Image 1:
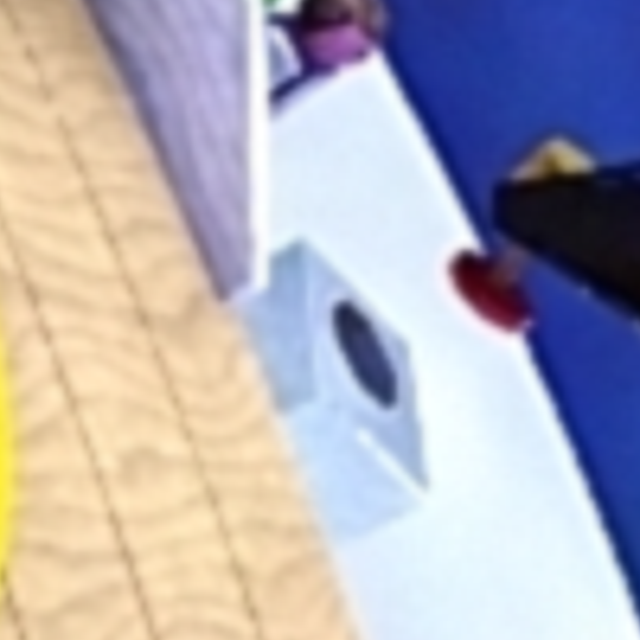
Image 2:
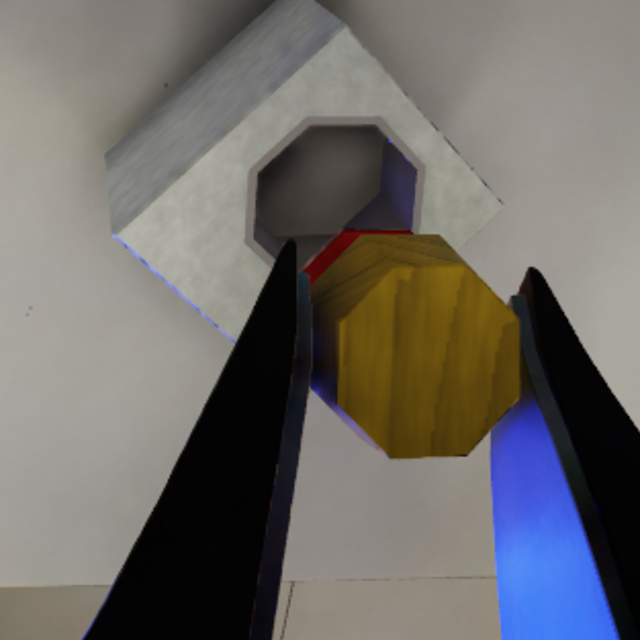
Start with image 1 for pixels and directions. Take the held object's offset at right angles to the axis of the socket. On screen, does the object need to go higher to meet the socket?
Yes
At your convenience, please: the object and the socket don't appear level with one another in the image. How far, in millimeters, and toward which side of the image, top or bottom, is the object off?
Toward the bottom, 2 mm
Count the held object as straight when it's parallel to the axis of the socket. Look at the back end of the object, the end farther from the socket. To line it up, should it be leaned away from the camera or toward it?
Away
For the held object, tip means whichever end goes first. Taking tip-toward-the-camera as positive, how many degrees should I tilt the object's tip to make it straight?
8 degrees
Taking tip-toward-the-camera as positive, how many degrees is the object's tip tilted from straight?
-8 degrees
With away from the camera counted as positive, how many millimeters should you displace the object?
4 mm
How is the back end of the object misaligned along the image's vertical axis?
Tilted up
